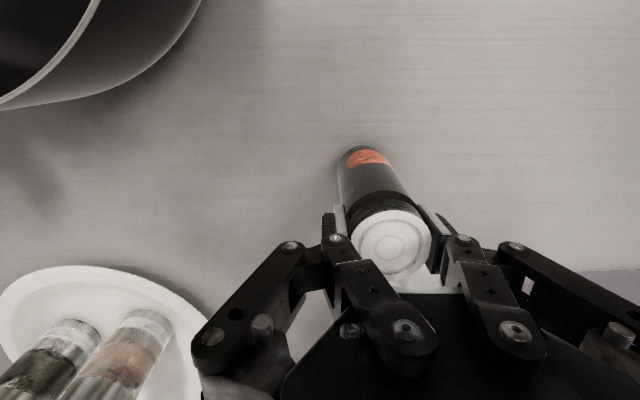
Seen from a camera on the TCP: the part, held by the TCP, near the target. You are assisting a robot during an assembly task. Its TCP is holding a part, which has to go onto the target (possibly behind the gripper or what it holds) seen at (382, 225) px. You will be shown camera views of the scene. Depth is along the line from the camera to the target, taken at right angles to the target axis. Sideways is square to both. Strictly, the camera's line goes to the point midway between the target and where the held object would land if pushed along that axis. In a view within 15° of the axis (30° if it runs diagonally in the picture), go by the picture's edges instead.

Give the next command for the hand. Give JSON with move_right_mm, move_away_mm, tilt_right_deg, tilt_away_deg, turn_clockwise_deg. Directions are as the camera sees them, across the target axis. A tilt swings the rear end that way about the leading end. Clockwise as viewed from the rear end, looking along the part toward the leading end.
{"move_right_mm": 0.4, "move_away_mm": -3.6, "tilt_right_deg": -1, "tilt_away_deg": 0, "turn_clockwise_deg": 0}
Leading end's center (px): (384, 234)
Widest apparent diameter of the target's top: 78 px
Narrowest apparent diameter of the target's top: 66 px
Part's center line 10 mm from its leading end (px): (388, 245)
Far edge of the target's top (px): (392, 255)
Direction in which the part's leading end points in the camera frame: [0.00, -0.43, 0.91]
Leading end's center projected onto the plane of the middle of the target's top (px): (383, 231)
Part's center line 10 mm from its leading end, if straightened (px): (388, 245)
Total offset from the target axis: 3.6 mm
